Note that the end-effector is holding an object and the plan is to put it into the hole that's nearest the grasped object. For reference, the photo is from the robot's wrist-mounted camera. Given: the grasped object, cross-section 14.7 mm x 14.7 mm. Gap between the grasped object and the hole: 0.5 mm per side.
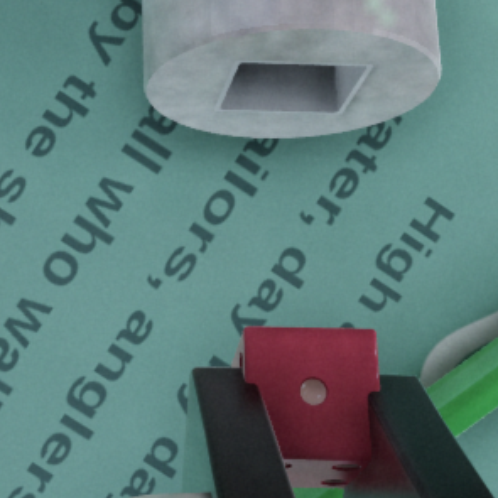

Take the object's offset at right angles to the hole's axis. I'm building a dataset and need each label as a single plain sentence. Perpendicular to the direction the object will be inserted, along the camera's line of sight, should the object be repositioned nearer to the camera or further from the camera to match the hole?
It should be repositioned further from the camera.
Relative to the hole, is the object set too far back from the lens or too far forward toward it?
Too far forward toward the lens, 5.4 mm.
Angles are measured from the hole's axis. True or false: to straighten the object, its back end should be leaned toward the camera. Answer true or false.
false
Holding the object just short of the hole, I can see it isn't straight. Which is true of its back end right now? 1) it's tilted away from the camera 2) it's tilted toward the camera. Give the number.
2
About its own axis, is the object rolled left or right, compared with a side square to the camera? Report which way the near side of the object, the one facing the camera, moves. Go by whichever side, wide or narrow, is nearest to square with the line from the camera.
right
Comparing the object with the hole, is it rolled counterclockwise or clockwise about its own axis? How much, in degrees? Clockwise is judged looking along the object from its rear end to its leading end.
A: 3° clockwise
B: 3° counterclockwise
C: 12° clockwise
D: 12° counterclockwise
B
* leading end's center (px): (300,346)
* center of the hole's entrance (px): (290,88)
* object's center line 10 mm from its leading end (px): (304,432)
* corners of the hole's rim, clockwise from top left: (239,62), (367,66), (337,112), (219,109)
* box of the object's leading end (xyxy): [230, 324, 376, 366]
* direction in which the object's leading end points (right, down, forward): [0.02, -0.90, 0.43]
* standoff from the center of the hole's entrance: 34.1 mm
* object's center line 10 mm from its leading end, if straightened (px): (305,433)
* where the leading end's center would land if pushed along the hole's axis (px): (286,72)
